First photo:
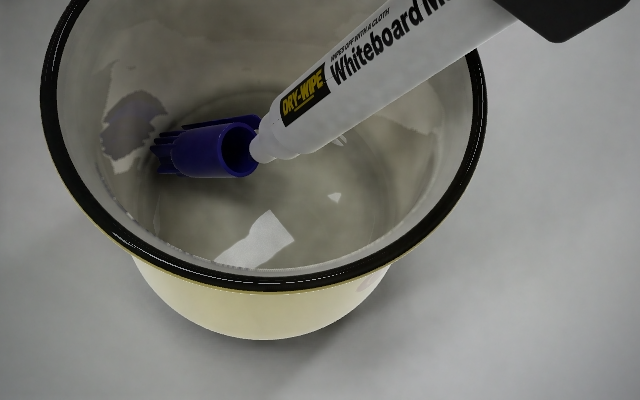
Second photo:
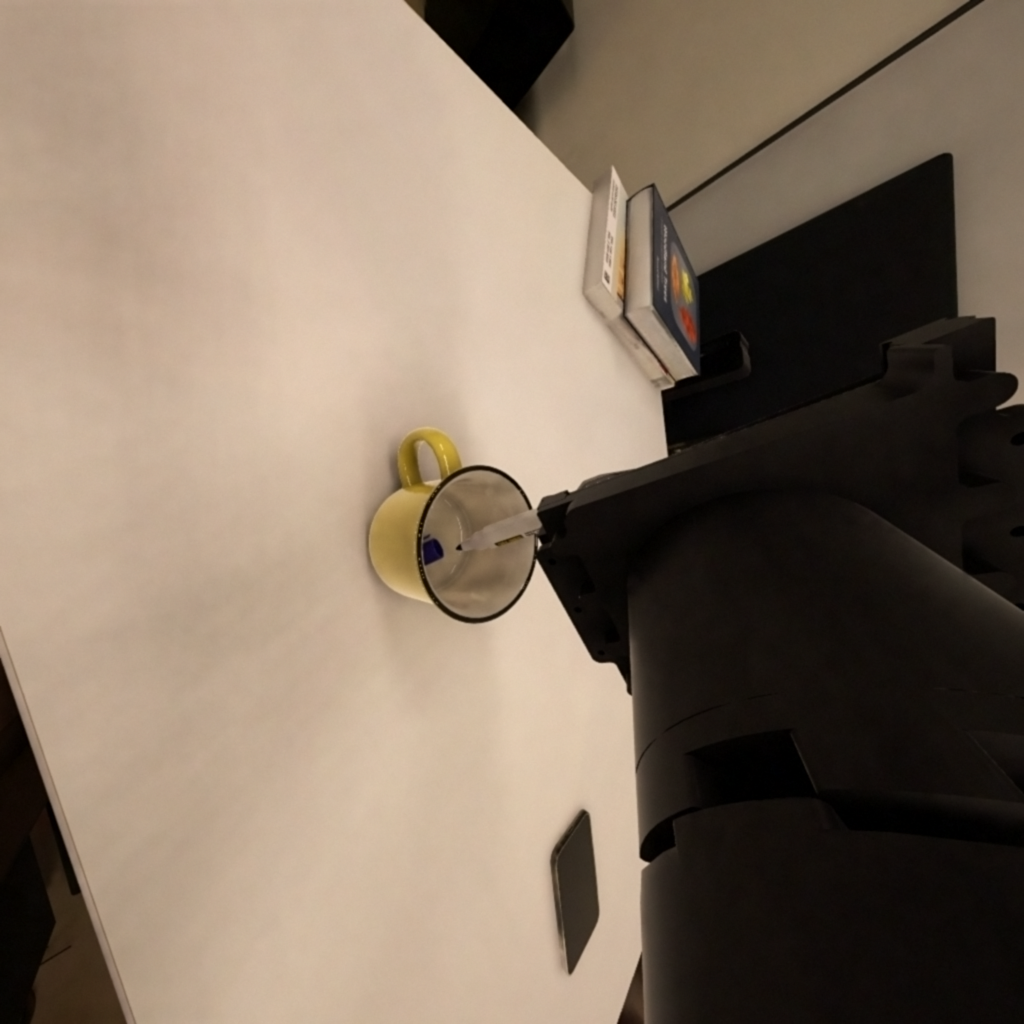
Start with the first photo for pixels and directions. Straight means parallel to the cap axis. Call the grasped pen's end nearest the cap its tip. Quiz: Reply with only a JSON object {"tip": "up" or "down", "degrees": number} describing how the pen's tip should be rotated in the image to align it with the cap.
{"tip": "up", "degrees": 16}
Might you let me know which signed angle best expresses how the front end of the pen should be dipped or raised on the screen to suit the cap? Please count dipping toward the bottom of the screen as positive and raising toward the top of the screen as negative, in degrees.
-16°
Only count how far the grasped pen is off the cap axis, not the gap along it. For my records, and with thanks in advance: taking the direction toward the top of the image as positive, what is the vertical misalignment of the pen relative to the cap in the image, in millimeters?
-2.6 mm
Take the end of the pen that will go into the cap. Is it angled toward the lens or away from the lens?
Away from the lens
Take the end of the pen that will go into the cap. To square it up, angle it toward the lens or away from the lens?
Toward the lens
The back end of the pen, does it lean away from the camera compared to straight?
No
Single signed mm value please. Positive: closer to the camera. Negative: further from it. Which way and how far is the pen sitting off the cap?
5.5
